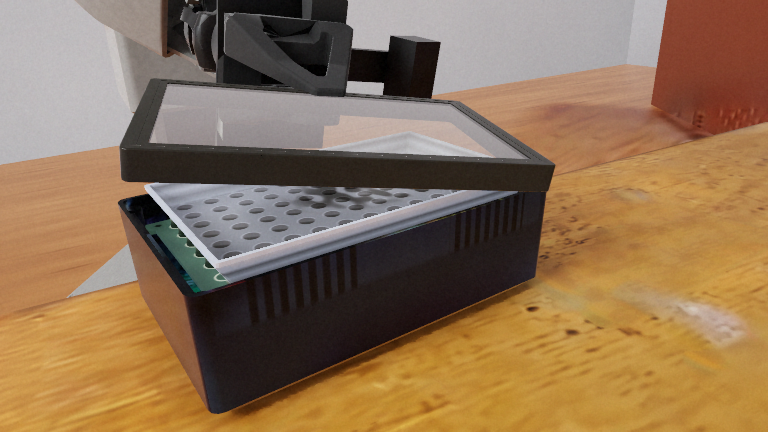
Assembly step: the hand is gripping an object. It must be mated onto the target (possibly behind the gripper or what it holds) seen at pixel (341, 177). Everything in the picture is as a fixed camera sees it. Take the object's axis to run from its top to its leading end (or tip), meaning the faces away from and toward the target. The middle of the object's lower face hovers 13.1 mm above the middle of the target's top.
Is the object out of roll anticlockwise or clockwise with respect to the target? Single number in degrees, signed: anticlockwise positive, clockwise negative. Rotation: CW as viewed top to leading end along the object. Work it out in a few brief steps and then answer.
Across its leading end, its midline runs from [138, 134] to [495, 150]
Matched to the target, that would run from [143, 156] to [466, 134]
So it's rolled about 19° clockwise
So: -19

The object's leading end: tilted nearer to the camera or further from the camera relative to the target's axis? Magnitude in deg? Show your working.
Leading end at [333, 143]
10 mm back along its center line: [336, 117]
If it were straight, that would be at [332, 117]
The difference has a component of 0.2 px nearer to the camera
At about 0.59 px/mm, that's 0.2 / 0.59 = 0.3 mm
Its top leans asin(0.3 / 10) = 2° that way, so its leading end points further from the camera
So: 2 deg further

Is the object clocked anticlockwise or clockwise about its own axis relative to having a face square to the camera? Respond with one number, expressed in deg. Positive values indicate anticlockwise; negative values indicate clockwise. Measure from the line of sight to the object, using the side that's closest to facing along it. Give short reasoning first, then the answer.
Across its leading end, its midline runs from [138, 134] to [495, 150]
Square to the camera, that would run from [147, 122] to [508, 162]
So it's rolled about 12° anticlockwise
So: +12

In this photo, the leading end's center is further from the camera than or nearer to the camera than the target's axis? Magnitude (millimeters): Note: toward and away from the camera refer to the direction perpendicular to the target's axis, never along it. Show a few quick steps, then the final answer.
Leading end at [333, 143], target at [341, 177]
Gap along the axis ≈ 13.1 mm
Pushed straight on, it lands at [336, 175]
Its miss has a component of 2.5 px further from the camera
Scale that way ≈ 0.82 px/mm
Offset = 2.5 / 0.82 = 3.0 mm
So: 3.0 mm further
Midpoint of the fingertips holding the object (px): [325, 107]
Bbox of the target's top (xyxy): [142, 130, 537, 265]
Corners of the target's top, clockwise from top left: [142, 185], [410, 130], [537, 170], [213, 265]
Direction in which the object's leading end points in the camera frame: [-0.13, 0.90, 0.40]
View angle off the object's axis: 73 deg
